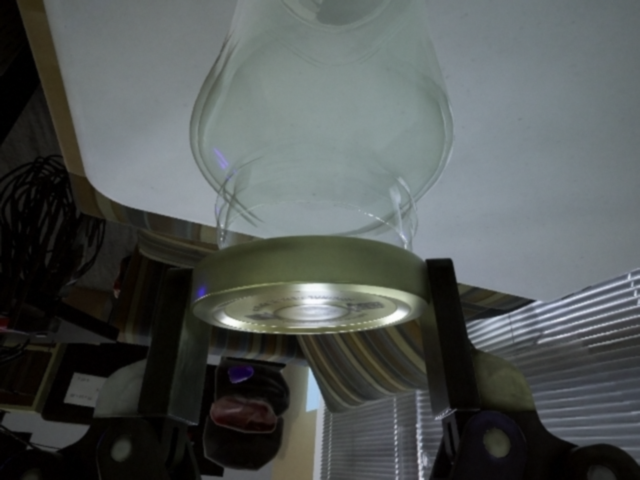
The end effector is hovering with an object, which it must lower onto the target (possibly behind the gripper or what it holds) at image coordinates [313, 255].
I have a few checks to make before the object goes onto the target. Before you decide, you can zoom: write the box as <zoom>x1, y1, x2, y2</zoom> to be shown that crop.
<zoom>140, 50, 480, 390</zoom>
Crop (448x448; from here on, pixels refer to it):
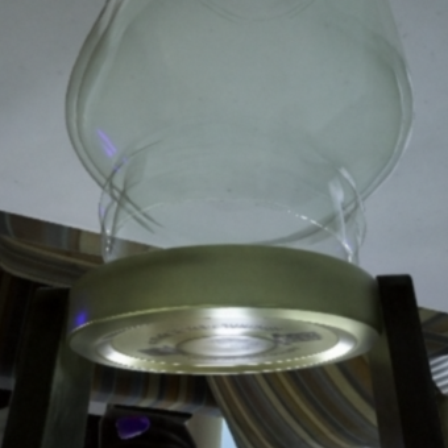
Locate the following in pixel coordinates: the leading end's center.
(225, 301)
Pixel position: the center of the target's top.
(228, 271)
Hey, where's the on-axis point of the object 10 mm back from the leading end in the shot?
(226, 346)
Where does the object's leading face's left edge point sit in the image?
(74, 303)
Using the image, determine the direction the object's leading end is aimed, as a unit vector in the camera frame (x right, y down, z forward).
[-0.02, -0.92, 0.38]
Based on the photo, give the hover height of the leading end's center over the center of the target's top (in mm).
6.2
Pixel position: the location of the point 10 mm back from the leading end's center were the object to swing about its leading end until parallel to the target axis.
(222, 344)
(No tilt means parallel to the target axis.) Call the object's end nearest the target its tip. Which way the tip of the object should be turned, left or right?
It should be turned to the right.
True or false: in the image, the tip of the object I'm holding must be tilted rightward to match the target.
True
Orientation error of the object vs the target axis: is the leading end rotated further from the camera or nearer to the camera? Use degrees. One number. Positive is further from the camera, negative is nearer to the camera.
-7
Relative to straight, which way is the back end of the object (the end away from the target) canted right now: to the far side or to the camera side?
Far side
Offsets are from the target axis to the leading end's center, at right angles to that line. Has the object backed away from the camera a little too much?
Yes
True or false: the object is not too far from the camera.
False
